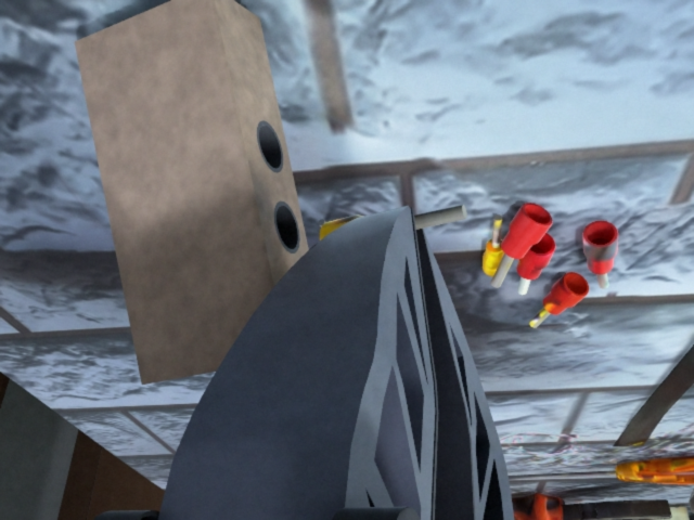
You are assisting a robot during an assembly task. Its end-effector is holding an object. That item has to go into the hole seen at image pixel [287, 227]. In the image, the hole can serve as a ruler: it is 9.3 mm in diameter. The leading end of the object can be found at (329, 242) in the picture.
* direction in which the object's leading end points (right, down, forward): [-0.87, 0.20, 0.45]
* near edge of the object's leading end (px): (320, 245)
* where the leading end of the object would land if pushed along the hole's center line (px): (281, 254)
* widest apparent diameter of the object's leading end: 41 px
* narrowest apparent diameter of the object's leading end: 19 px
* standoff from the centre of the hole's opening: 10.6 mm
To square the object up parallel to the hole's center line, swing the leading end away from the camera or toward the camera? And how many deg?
toward, 7°
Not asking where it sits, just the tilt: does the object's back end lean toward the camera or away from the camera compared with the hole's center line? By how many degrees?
toward, 7°
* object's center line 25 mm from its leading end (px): (451, 213)
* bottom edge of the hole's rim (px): (293, 249)
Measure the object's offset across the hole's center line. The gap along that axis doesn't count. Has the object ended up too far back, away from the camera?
No
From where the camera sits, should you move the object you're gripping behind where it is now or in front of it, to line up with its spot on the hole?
Behind
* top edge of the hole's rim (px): (281, 205)
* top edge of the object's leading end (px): (324, 222)
